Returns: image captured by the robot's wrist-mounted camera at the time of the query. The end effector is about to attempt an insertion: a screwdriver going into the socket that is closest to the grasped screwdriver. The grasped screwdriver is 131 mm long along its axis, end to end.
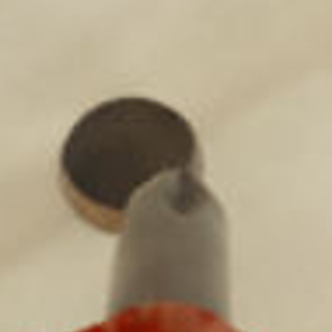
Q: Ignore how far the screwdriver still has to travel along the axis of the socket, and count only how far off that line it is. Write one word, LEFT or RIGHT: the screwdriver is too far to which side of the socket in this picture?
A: RIGHT
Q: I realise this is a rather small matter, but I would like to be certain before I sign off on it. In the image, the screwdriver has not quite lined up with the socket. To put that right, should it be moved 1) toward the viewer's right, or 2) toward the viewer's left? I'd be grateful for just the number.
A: 2
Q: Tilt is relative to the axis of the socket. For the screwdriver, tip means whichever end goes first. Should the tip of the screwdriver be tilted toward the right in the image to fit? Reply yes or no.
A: no
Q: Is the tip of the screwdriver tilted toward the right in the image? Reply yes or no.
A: yes
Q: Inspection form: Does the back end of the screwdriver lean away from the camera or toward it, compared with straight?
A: The back end leans 3° away from the camera.
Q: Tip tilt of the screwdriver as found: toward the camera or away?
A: As found, the tip is tilted 3° toward the camera.
